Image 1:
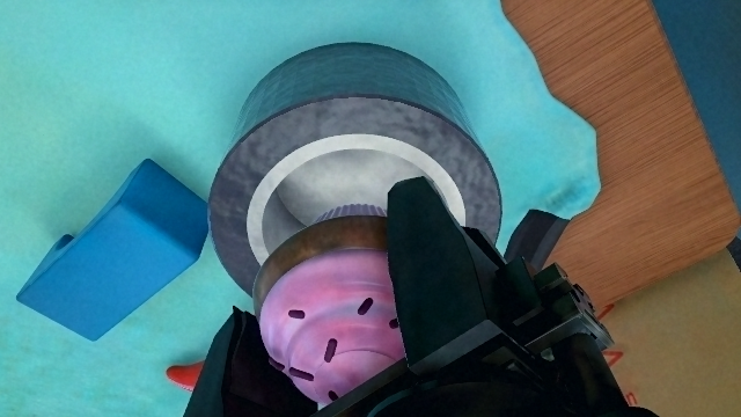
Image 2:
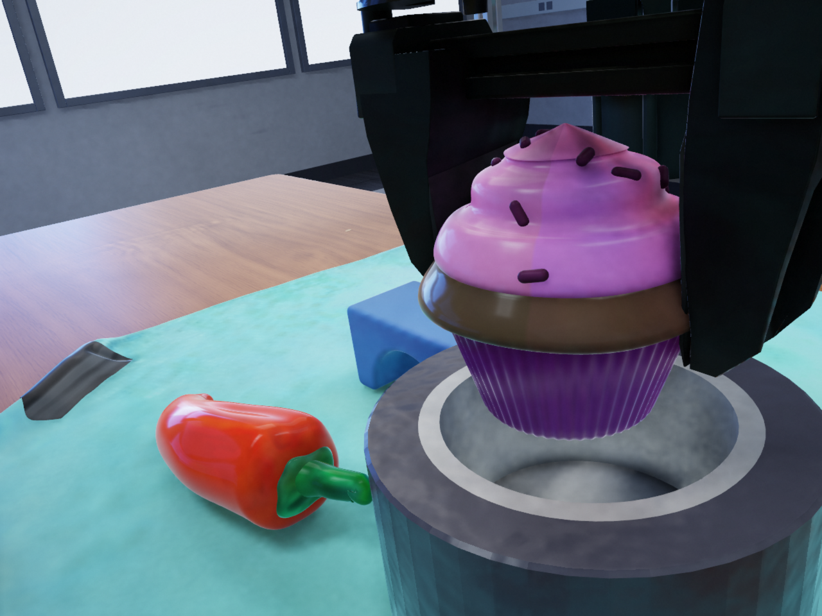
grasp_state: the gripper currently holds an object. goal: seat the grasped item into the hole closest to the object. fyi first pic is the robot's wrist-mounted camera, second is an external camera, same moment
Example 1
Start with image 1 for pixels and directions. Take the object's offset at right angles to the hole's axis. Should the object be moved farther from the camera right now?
No

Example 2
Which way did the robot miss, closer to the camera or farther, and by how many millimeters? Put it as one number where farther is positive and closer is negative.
+3 mm
